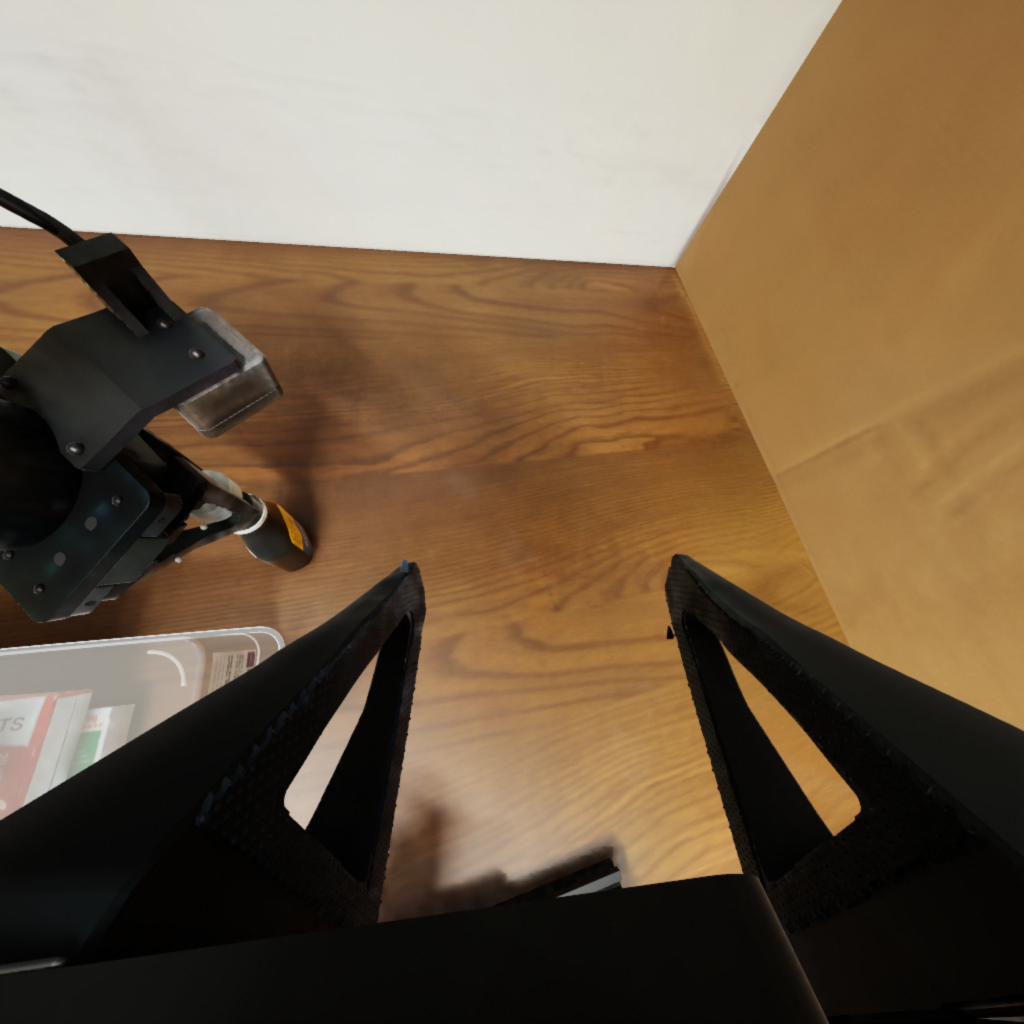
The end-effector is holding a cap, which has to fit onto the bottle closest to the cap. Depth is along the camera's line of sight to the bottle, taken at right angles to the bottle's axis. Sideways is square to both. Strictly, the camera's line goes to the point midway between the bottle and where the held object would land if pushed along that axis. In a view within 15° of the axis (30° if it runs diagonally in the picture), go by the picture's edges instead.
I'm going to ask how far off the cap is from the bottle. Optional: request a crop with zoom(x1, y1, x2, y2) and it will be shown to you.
zoom(180, 440, 290, 550)
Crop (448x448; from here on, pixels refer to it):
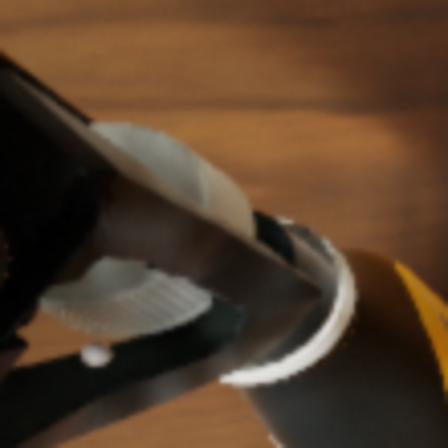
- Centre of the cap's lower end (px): (144, 245)
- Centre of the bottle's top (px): (211, 270)
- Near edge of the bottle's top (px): (272, 310)
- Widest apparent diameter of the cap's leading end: 231 px
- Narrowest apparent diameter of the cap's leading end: 173 px
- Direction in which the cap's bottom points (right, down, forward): [-0.19, 0.34, 0.92]
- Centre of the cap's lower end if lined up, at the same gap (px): (153, 232)
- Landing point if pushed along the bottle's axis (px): (202, 282)
